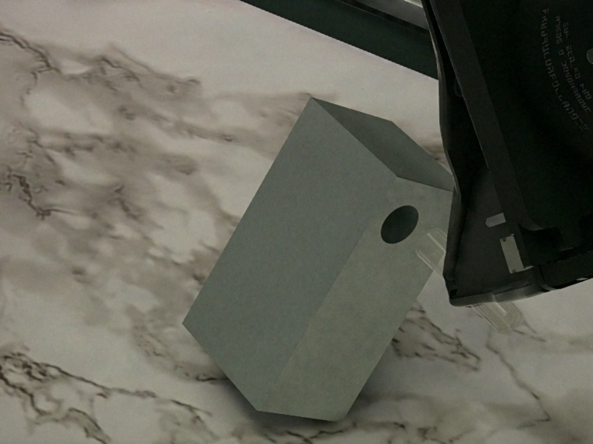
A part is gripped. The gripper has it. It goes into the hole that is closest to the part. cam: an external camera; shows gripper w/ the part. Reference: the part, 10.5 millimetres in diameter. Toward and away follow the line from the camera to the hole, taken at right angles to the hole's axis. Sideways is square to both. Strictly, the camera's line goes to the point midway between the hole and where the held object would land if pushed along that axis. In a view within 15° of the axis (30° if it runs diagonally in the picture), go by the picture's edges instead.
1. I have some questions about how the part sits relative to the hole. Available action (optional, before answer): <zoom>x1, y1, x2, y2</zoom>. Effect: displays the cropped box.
<zoom>370, 170, 480, 280</zoom>
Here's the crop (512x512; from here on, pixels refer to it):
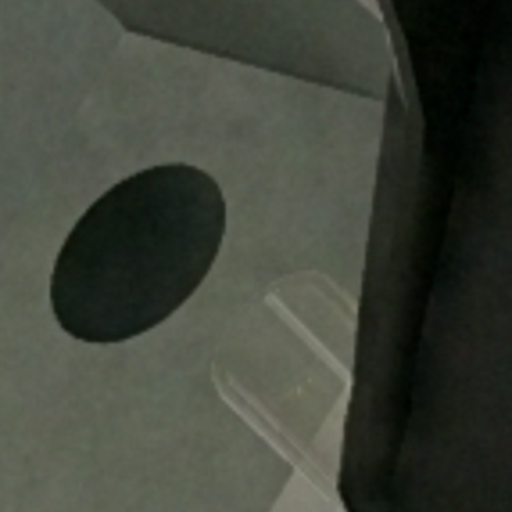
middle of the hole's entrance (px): [138, 254]
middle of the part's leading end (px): [278, 337]
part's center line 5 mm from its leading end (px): [322, 381]
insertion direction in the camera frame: [-0.53, -0.53, 0.66]
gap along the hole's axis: 9 mm

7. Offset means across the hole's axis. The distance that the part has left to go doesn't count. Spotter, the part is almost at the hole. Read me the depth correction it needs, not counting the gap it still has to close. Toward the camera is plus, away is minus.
+5 mm
